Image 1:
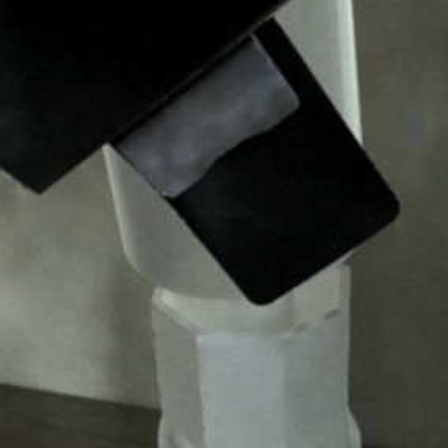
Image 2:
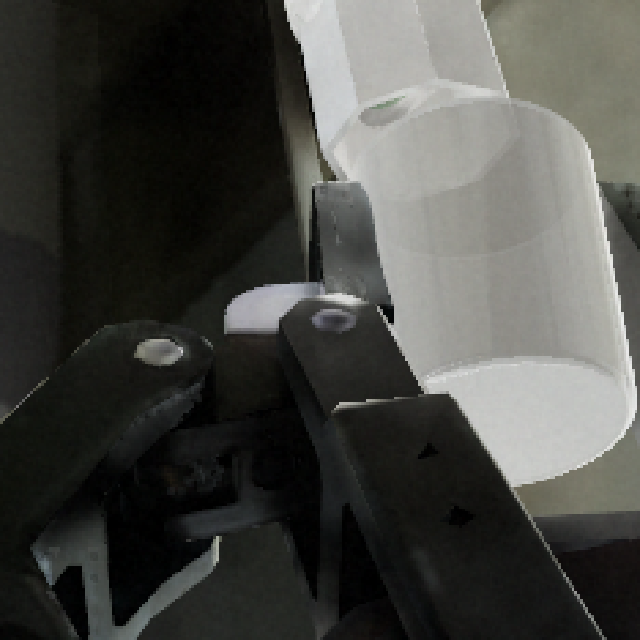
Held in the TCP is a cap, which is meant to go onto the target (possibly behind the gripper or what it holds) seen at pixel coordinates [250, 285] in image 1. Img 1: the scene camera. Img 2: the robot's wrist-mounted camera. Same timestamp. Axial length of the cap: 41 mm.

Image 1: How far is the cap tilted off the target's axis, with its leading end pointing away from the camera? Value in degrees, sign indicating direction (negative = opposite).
8
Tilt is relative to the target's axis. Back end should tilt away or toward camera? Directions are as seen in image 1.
away
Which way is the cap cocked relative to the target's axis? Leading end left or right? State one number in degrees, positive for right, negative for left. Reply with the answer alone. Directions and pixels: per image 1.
4
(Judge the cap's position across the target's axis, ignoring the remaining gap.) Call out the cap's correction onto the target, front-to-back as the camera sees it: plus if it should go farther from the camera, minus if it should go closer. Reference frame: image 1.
-5.6 mm
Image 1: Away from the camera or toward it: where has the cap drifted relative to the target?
Away from it
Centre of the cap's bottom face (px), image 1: (240, 222)
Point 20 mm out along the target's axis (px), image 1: (245, 162)
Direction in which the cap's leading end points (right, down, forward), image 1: [0.26, 0.78, 0.57]
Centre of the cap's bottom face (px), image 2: (470, 184)
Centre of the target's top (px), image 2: (422, 143)
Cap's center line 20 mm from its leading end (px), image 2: (488, 296)
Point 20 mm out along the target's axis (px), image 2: (450, 259)
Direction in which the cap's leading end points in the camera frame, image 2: [-0.02, -0.74, 0.67]
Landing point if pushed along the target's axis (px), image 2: (459, 142)
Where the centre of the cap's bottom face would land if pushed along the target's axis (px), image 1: (242, 266)
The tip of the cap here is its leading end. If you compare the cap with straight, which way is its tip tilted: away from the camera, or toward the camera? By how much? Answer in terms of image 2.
Away from the camera, 8 degrees
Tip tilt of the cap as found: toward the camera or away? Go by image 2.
As found, the tip is tilted 8° away from the camera.
